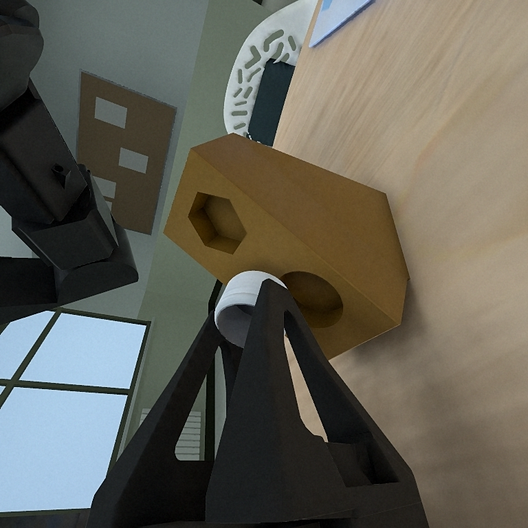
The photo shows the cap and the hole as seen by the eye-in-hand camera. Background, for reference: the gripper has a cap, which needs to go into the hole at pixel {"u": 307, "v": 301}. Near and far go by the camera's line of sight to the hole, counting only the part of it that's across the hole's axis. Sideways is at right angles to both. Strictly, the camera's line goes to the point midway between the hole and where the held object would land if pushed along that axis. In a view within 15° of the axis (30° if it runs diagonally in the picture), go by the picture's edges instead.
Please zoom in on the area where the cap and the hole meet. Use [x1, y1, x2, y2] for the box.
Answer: [170, 160, 390, 380]
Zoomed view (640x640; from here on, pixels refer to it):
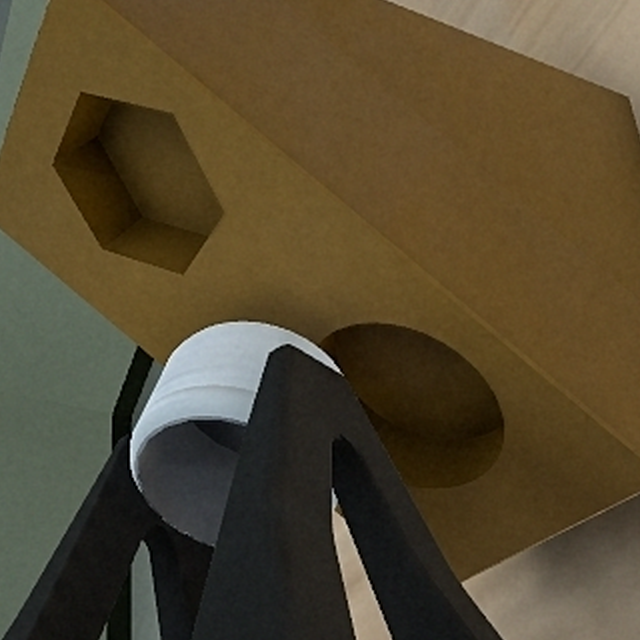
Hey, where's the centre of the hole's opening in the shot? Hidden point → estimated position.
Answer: [399, 410]
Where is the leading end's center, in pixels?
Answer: [260, 392]
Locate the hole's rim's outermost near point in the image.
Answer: [448, 345]
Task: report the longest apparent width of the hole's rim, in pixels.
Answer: 214
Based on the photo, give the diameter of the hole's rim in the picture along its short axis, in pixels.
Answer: 147
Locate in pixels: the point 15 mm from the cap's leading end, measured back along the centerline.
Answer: [238, 456]
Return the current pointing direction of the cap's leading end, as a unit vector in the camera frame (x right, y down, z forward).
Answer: [0.21, -0.57, 0.80]
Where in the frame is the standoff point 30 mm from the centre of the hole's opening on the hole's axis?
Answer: [326, 543]
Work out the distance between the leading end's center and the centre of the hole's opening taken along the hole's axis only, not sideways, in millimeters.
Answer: 8.0
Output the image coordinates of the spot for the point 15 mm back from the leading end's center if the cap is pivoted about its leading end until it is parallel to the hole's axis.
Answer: [215, 451]
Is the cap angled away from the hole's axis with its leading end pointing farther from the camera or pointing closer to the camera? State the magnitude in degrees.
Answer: 6.6° farther
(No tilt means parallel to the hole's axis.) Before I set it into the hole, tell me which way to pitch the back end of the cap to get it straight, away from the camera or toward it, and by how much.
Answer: Away from the camera by 6.6°
